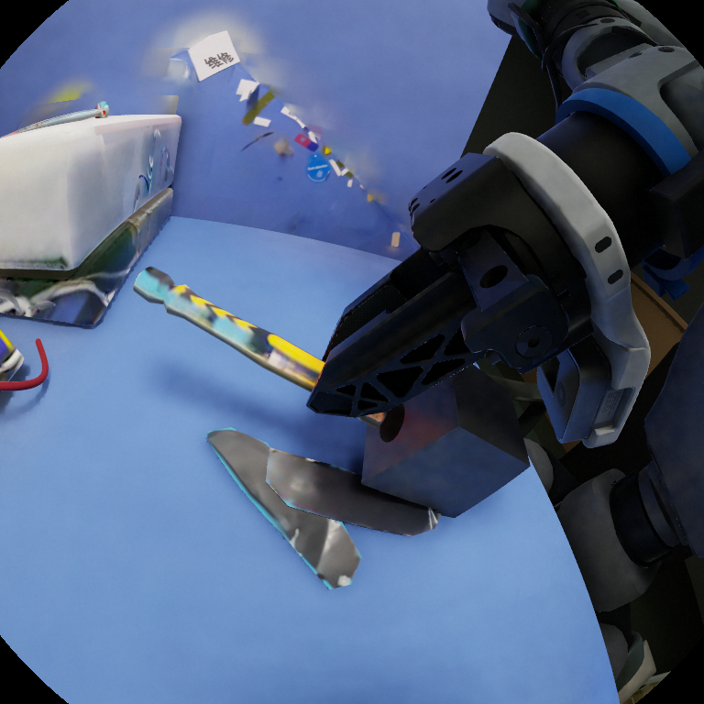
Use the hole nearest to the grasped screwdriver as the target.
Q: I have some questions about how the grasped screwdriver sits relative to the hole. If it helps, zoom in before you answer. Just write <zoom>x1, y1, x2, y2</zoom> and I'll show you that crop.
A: <zoom>200, 270, 460, 530</zoom>
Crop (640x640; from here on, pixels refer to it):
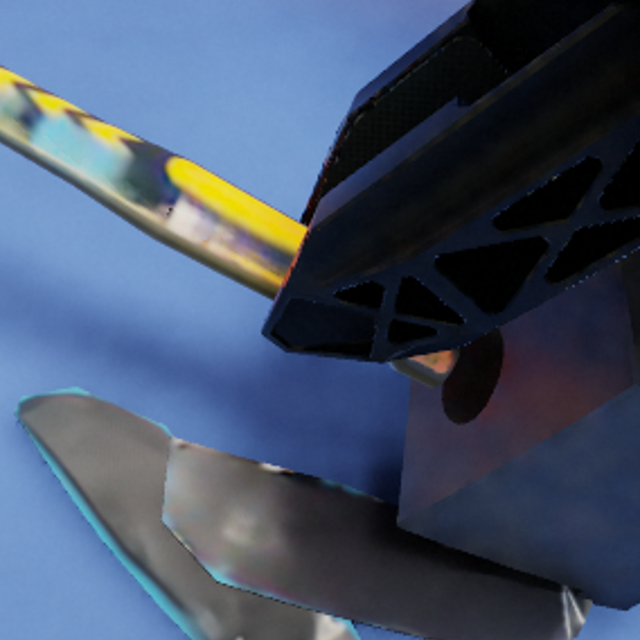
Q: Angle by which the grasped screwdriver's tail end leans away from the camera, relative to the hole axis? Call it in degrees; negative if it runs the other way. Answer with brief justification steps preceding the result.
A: If it were straight, the grasped screwdriver would be seen about 63° from end-on
It's seen about 65° from end-on
Its tail end leans 65 - 63 = 2° farther from the camera, so its leading end points closer to the camera
Final answer: 2
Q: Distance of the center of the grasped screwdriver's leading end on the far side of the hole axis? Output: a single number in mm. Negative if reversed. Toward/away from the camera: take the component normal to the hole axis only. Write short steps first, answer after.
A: Leading end at (444, 344), hole at (471, 371)
Gap along the axis ≈ 8.7 mm
Pushed straight in, it lands at (481, 363)
Its miss has a component of 4.7 px closer to the camera
Scale that way ≈ 2.67 px/mm
Offset = 4.7 / 2.67 = 1.8 mm
Final answer: -1.8
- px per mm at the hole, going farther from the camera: 2.6
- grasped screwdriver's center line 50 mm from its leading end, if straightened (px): (196, 209)
